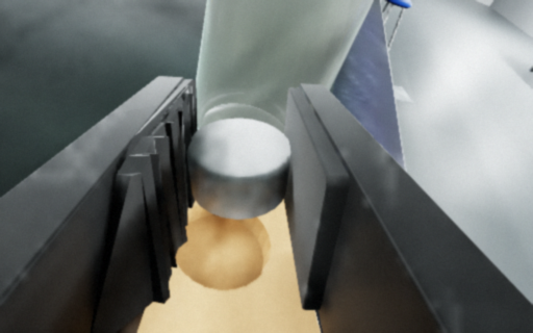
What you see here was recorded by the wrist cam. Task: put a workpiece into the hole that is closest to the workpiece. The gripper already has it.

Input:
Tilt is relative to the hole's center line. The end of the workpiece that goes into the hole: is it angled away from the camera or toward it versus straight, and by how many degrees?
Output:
Toward the camera, 4°

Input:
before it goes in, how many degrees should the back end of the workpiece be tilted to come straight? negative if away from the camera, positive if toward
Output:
+4°

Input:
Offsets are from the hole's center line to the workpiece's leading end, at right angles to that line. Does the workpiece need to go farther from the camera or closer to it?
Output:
Closer to the camera, by 4.2 mm.

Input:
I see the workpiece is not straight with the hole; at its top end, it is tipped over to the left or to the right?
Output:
It is tipped to the left.

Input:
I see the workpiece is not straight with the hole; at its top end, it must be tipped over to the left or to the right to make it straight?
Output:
It must be tipped to the right.

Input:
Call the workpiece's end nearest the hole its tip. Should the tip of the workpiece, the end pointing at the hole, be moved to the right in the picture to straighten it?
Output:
No
